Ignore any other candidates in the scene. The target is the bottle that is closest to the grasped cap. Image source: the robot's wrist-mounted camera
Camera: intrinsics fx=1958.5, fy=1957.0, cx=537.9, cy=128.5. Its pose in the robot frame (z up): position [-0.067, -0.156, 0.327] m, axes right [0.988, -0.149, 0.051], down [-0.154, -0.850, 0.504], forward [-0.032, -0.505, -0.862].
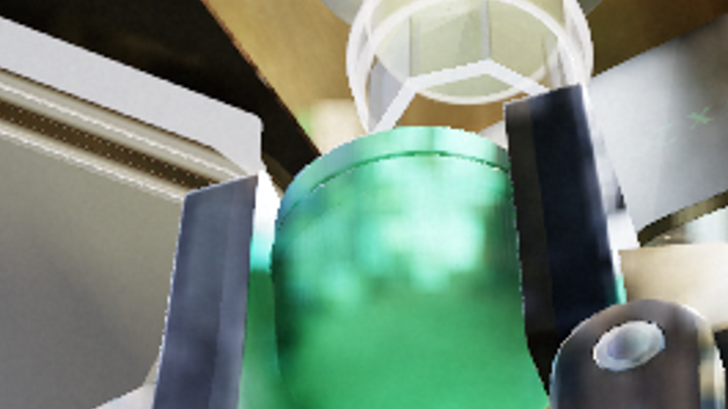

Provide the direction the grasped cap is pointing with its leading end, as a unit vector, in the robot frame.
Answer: [-0.04, 0.22, -0.97]
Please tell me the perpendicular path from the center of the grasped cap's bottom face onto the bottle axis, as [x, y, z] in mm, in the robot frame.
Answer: [5.8, -1.4, 0.0]
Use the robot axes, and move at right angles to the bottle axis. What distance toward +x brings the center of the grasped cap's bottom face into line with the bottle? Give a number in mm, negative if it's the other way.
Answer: 5.8
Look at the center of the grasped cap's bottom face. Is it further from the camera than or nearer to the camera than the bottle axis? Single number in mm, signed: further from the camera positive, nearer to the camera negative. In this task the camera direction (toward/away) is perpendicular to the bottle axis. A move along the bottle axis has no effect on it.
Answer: -0.5
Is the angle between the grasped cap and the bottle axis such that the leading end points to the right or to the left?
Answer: Left
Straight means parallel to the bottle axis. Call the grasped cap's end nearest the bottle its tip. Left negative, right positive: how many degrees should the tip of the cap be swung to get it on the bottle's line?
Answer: 4.4°
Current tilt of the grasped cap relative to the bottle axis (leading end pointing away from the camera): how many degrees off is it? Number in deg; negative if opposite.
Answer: -12.3
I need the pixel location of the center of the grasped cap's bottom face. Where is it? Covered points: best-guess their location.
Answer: [411, 226]
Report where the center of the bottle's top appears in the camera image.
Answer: [474, 153]
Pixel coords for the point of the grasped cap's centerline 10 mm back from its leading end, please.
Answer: [420, 308]
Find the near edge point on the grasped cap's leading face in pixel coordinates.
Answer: [410, 125]
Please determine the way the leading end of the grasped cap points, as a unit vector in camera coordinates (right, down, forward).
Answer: [-0.12, -0.67, 0.73]
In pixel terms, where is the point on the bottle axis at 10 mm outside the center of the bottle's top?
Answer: [476, 209]
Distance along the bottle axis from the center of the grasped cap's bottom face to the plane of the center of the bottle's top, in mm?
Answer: 13.5 mm
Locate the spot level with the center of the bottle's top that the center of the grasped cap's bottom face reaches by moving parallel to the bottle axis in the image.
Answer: [412, 150]
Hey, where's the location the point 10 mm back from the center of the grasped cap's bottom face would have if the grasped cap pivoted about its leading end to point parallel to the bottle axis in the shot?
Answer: [411, 290]
